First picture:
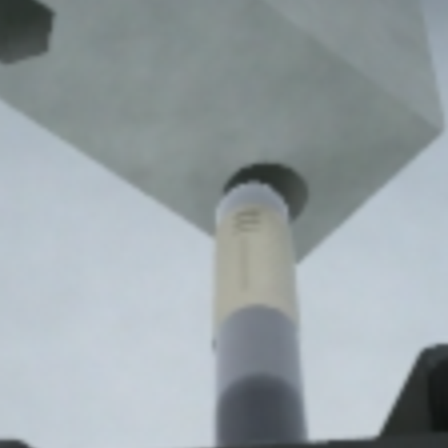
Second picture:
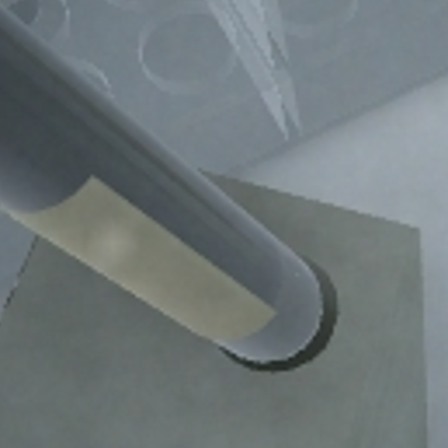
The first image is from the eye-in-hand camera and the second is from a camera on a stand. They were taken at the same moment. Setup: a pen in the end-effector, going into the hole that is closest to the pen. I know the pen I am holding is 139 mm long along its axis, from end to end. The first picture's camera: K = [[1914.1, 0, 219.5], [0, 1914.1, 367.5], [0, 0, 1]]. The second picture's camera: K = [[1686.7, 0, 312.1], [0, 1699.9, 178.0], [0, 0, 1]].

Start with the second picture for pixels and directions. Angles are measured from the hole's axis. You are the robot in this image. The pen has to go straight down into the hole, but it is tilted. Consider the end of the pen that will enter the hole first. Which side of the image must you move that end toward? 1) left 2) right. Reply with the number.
1
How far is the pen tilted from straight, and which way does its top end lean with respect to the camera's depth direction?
5 degrees, top end toward the camera
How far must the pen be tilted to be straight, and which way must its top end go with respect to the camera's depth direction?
5 degrees, top end away from the camera
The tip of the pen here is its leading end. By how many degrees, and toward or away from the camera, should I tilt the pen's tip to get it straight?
5 degrees, toward the camera.
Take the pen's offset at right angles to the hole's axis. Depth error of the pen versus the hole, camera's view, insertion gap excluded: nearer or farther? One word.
nearer
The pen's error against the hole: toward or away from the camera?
Toward
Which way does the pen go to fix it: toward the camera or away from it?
Away from the camera, 1.9 mm.
